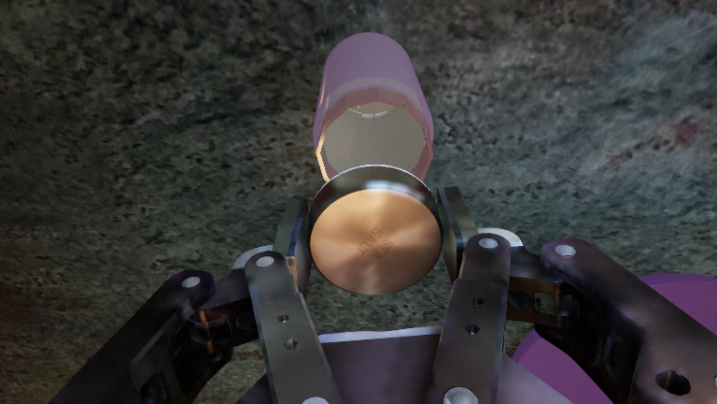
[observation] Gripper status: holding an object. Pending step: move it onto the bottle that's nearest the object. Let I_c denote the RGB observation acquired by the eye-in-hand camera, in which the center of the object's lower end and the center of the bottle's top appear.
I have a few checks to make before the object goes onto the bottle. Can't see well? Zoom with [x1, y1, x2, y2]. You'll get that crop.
[190, 0, 560, 370]
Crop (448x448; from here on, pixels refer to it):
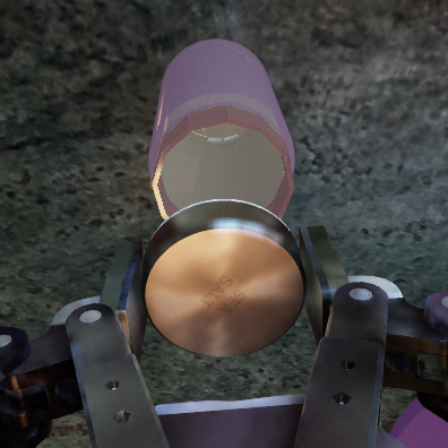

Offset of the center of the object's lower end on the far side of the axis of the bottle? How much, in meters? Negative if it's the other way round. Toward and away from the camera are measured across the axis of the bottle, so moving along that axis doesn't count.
0.0237

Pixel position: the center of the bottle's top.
[223, 186]

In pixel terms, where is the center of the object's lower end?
[221, 267]

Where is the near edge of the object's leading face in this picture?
[216, 198]

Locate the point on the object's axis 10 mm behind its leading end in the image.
[223, 288]

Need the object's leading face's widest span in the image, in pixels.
156

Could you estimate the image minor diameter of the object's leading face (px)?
129

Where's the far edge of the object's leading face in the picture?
[226, 328]

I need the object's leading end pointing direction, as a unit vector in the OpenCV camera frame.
[-0.03, -0.52, 0.85]

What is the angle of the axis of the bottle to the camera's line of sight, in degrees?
25

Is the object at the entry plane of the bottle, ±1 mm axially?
no

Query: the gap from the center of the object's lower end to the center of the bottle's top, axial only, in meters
0.0037

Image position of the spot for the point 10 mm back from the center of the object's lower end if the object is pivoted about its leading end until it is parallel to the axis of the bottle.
[223, 287]

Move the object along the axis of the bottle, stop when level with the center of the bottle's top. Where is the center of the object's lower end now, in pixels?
[221, 261]
